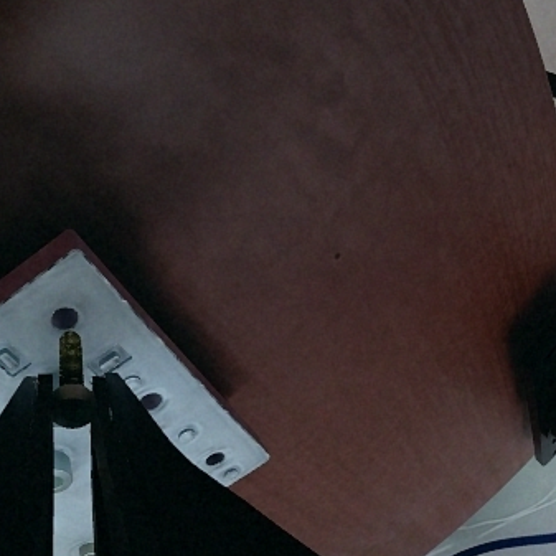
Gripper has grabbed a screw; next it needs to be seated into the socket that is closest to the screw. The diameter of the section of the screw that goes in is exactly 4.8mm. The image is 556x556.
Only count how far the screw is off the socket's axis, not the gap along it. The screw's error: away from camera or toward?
Toward the camera.

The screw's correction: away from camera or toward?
Away from the camera.

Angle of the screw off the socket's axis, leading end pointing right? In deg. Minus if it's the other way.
6

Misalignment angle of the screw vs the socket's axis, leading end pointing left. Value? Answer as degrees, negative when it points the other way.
-6
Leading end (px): (70, 337)
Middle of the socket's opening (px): (64, 319)
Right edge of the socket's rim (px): (78, 316)
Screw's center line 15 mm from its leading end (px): (71, 381)
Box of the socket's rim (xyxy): [51, 308, 78, 330]
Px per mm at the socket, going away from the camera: 3.4
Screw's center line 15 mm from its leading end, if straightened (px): (79, 379)
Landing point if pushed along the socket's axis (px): (64, 310)
